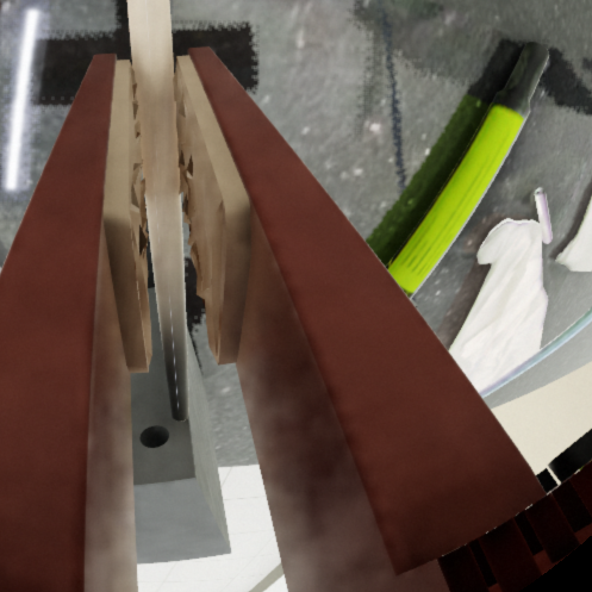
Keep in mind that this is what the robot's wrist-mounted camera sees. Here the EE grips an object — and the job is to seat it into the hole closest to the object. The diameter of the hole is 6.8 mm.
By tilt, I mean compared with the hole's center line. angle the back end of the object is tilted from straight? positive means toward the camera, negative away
+3°
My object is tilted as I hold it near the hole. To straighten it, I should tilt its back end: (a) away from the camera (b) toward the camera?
a
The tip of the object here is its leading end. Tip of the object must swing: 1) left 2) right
2
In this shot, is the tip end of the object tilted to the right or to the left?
It's tilted to the left.
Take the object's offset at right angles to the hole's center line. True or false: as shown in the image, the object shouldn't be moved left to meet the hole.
False
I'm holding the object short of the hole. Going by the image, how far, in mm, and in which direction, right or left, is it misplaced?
7.2 mm, right
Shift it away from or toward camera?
Toward
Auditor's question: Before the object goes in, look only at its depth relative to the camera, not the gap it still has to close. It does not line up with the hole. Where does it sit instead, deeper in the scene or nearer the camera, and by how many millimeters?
Deeper in the scene, 1.1 mm
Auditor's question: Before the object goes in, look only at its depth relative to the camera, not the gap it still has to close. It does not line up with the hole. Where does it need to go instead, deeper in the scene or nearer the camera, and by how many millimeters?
Nearer the camera, 1.1 mm
